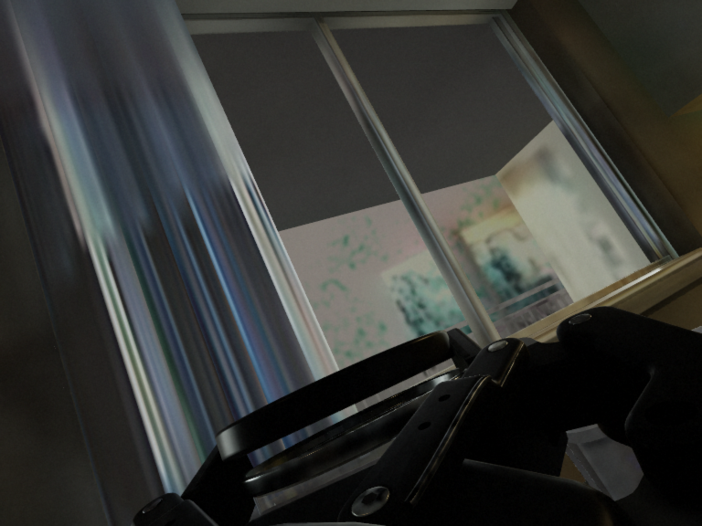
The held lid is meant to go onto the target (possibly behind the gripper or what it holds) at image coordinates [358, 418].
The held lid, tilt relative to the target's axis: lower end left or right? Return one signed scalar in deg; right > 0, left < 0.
-1
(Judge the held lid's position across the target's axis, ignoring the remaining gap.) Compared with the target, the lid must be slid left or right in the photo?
Right
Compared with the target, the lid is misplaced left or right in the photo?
Left
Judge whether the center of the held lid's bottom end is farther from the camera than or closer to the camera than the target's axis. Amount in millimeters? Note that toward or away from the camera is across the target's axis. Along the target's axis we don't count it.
Can't tell exactly from this view: probably between 8 mm farther and 30 mm farther. I'd look again from closer, or from another side.
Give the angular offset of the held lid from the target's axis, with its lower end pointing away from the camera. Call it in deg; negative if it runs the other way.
-1
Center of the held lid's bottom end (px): (345, 407)
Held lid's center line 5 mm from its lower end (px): (339, 392)
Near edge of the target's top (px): (363, 426)
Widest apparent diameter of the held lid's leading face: 259 px
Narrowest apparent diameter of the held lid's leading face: 2 px
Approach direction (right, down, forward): [0.42, 0.87, -0.25]
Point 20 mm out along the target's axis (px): (331, 357)
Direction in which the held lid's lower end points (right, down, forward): [0.41, 0.87, -0.27]
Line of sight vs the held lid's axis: 90°
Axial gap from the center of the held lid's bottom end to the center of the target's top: 4 mm
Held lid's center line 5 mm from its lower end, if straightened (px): (339, 393)
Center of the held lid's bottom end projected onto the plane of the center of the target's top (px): (350, 419)
